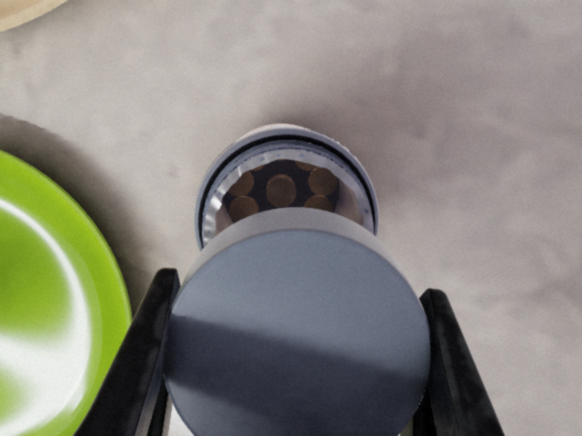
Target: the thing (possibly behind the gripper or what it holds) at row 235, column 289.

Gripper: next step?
Swing the grasped lid's rear end 3.4° toward the top of the picture, pivoting on its leading end. Shift the grasped lid 14.3 mm toward the top of the picture. Then slide it straight on.
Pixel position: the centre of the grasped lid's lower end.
(295, 323)
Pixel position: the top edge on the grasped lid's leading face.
(295, 207)
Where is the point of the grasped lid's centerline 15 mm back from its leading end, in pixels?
(296, 354)
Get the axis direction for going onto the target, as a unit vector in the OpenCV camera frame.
[-0.04, -0.16, 0.99]
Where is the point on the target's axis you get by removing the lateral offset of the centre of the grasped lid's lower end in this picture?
(292, 255)
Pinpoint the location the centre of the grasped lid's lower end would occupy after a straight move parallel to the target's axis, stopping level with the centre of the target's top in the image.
(291, 293)
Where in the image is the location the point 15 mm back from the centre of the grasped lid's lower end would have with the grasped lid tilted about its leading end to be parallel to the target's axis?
(298, 349)
